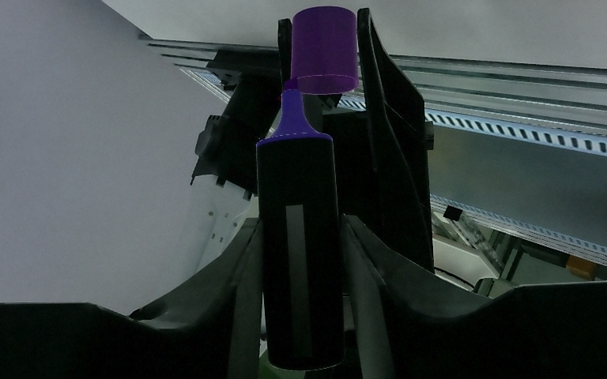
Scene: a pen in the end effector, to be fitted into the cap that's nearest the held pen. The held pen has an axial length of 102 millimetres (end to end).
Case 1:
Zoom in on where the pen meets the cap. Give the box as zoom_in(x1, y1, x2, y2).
zoom_in(180, 0, 390, 210)
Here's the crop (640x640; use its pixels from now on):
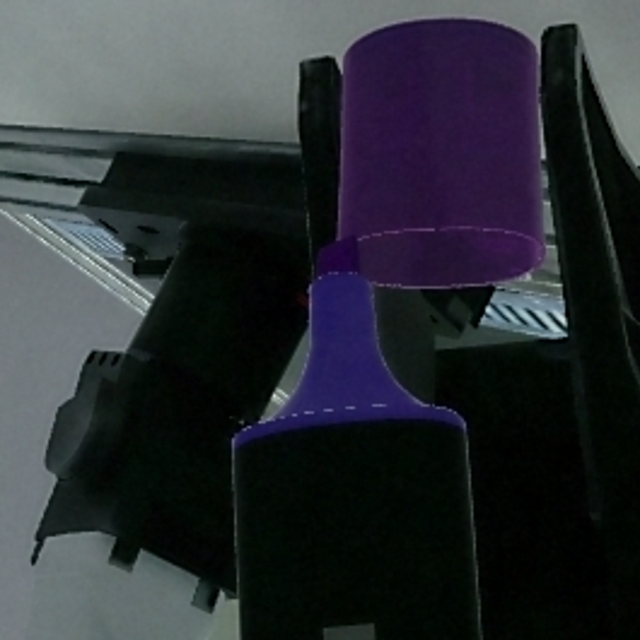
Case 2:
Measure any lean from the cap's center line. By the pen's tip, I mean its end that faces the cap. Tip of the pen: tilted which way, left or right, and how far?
4° to the left
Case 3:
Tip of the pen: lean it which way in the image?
Right
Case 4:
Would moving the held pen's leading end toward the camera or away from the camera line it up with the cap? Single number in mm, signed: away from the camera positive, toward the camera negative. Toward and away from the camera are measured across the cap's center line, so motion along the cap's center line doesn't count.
+9.1
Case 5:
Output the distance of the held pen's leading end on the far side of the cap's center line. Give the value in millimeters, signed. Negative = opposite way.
-9.1
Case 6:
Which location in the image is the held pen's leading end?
(338, 238)
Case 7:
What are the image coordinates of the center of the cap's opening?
(440, 258)
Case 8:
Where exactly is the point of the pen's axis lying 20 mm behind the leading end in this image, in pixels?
(347, 388)
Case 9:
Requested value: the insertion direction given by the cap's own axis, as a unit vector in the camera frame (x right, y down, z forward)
[0.01, -0.97, 0.26]
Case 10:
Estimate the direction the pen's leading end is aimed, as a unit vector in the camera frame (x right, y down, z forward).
[-0.06, -0.96, 0.27]
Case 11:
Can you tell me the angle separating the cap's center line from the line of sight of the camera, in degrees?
62
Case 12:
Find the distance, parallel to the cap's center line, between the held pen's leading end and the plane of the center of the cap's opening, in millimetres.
2.2 mm
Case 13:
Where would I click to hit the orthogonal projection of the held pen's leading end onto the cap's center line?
(440, 274)
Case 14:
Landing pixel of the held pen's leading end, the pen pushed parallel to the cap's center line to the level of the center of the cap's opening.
(338, 222)
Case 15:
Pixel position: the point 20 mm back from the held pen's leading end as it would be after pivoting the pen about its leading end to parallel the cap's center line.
(335, 389)
